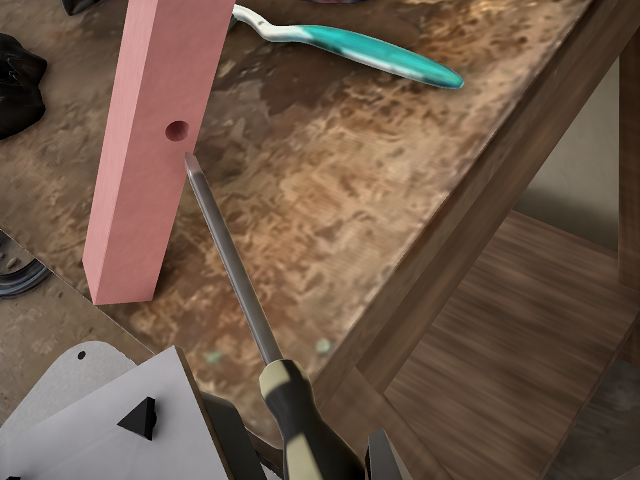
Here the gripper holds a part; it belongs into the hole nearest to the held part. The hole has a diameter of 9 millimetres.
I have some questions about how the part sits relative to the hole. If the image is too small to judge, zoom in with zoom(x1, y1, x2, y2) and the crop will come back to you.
zoom(130, 100, 250, 220)
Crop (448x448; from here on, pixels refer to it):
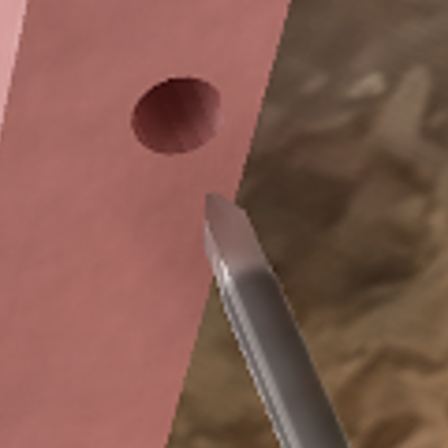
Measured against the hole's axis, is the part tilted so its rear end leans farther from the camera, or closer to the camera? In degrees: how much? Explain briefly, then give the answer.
Leading end at (210, 196)
30 mm back along its center line: (302, 415)
If it were straight, that would be at (305, 407)
The difference has a component of 5.6 px farther from the camera
At about 8.13 px/mm, that's 5.6 / 8.13 = 0.7 mm
Its rear end leans asin(0.7 / 30) = 1° that way, so its leading end points closer to the camera
Answer: Farther, 1°
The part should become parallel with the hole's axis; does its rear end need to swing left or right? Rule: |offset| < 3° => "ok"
ok
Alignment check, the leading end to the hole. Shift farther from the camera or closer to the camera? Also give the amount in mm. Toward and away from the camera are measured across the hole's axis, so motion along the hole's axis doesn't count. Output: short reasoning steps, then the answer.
Leading end at (210, 196), hole at (178, 116)
Gap along the axis ≈ 8.5 mm
Pushed straight in, it lands at (186, 142)
Its miss has a component of 26.8 px farther from the camera
Scale that way ≈ 8.38 px/mm
Offset = 26.8 / 8.38 = 3.2 mm
Answer: Closer, 3.2 mm
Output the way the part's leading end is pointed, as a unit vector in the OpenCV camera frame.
[-0.38, -0.71, 0.60]
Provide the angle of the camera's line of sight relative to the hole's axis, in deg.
39°
